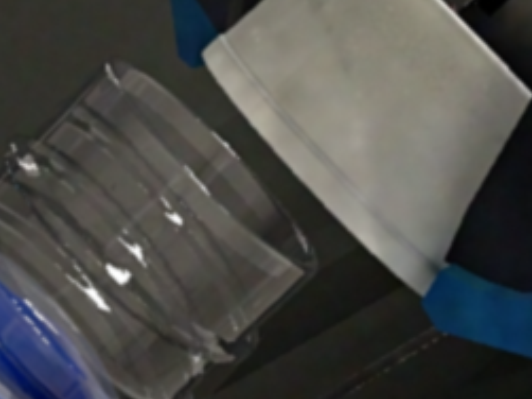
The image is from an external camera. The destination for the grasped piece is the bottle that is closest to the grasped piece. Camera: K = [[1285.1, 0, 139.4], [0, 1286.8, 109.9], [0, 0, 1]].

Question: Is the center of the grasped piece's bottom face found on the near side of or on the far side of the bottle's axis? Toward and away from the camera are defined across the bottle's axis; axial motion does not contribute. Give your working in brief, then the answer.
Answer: Leading end at [319, 175], bottle at [215, 158]
Gap along the axis ≈ 5.8 mm
Pushed straight on, it lands at [284, 207]
Its miss has a component of 15.9 px to the far side
Scale that way ≈ 1.3 px/mm
Offset = 15.9 / 1.3 = 12.2 mm
=> Far side
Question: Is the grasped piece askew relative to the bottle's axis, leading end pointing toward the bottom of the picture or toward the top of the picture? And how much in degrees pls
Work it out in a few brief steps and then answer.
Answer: Leading end at [319, 175]
20 mm back along its center line: [443, 59]
If it were straight, that would be at [442, 59]
The difference has a component of 1.1 px toward the bottom of the picture
At about 8.58 px/mm, that's 1.1 / 8.58 = 0.1 mm
Its back end leans asin(0.1 / 20) = 0° that way
=> 0°
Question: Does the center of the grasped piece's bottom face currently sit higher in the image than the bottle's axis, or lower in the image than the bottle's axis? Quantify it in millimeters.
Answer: Lower, 9.7 mm
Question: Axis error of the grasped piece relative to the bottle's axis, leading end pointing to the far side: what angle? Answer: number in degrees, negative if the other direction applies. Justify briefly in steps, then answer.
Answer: If it were straight, the grasped piece would be seen about 84° from end-on
It's seen about 85° from end-on
Its back end leans 85 - 84 = 1° to the far side, so its leading end points to the near side
=> -1
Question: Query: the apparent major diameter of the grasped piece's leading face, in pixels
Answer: 342 px
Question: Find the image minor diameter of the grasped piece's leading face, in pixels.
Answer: 31 px
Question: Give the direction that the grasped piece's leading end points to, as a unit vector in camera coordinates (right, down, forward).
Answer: [-0.71, 0.69, 0.15]
